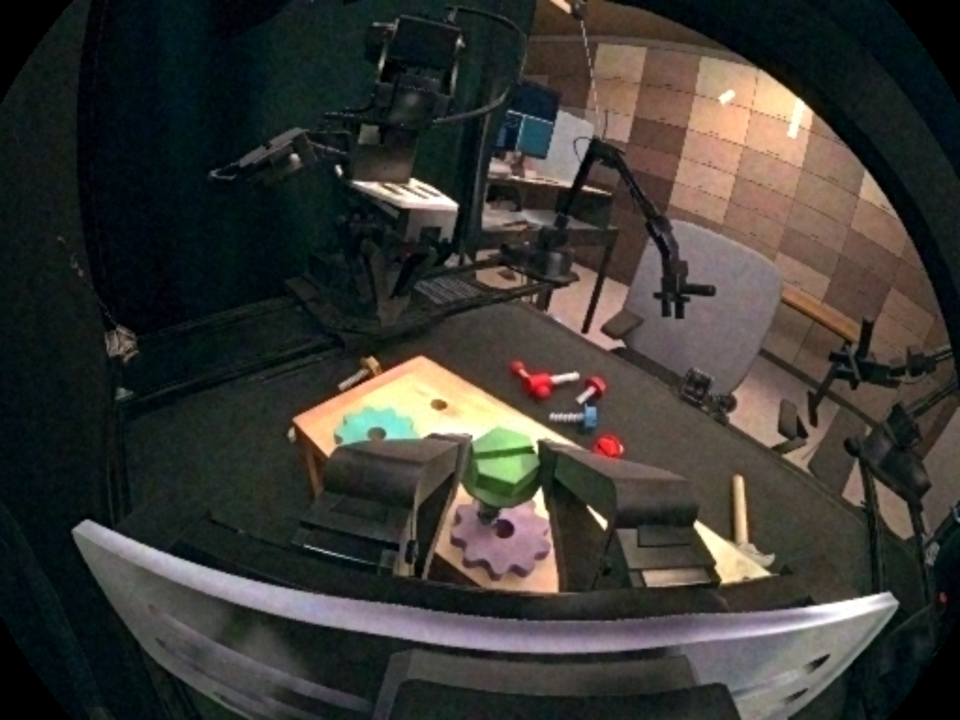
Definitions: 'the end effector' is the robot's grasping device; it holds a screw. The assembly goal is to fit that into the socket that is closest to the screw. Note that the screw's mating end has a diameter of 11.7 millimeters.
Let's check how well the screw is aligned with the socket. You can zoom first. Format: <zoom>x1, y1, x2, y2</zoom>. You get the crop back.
<zoom>370, 420, 560, 610</zoom>
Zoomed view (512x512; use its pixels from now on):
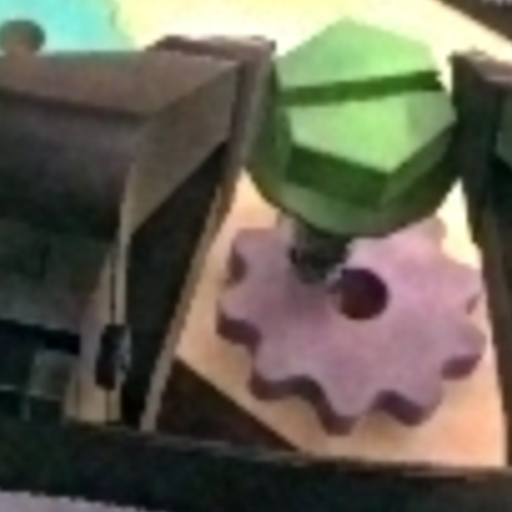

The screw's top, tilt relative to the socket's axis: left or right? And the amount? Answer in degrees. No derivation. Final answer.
0°

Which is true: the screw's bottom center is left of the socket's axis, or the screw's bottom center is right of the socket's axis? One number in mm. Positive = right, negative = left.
-9.9

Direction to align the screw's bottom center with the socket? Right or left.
right
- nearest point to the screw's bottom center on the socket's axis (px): [362, 283]

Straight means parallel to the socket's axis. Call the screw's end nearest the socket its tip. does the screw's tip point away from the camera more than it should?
yes
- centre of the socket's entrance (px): [358, 293]
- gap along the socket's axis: 3.6 mm
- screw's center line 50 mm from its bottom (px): [353, 119]
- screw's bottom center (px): [314, 260]
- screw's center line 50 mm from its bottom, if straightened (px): [369, 79]
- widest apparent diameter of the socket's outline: 63 px
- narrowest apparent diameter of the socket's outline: 51 px
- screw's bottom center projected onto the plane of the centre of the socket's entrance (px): [311, 270]
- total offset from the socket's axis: 10.0 mm
